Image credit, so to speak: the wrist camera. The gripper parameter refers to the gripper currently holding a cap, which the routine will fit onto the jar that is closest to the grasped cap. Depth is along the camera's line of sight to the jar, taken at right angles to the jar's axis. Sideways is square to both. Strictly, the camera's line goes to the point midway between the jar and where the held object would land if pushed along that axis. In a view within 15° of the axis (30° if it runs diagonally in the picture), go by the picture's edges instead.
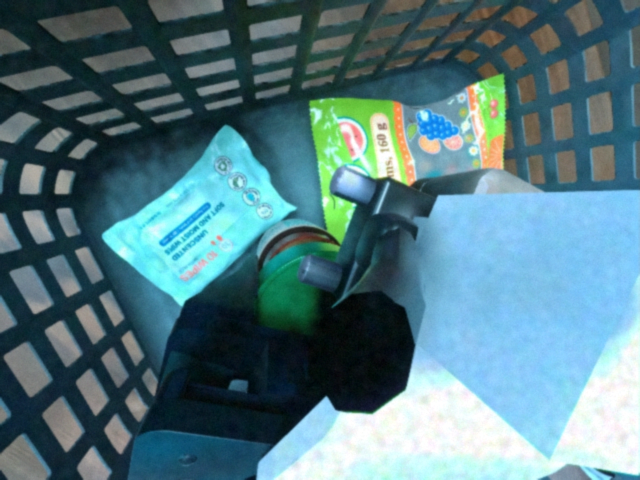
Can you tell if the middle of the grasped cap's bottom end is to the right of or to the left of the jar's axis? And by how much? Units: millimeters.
4 mm left
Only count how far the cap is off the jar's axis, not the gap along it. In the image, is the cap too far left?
Yes
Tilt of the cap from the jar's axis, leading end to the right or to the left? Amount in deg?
0°
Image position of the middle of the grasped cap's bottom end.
(314, 306)
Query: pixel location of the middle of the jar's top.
(309, 281)
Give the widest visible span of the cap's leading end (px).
133
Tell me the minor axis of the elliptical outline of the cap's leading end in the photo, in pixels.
120
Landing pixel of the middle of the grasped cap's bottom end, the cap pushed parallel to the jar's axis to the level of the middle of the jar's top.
(303, 284)
